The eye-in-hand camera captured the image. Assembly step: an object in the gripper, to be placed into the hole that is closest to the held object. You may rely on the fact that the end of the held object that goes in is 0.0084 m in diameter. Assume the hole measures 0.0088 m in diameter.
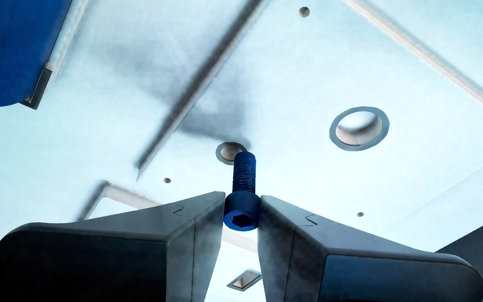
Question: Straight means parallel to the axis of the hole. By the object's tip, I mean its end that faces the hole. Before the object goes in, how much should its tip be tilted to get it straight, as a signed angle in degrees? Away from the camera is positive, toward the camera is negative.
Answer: +2°
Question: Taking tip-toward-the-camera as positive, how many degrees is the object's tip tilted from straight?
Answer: 2 degrees
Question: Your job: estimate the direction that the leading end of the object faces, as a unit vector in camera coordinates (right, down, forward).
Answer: [0.02, -0.73, 0.68]
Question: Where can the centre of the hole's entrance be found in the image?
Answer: (231, 153)
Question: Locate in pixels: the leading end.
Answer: (245, 158)
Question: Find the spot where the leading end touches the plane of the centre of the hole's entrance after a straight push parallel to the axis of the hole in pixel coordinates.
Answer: (245, 148)
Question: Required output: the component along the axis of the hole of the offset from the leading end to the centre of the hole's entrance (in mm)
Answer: 5.3 mm
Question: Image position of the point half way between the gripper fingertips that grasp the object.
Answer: (245, 203)
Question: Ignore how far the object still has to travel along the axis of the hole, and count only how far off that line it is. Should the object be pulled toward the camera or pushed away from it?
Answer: pushed
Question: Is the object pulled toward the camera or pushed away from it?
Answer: pulled
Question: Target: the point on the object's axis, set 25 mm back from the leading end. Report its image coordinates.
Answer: (242, 213)
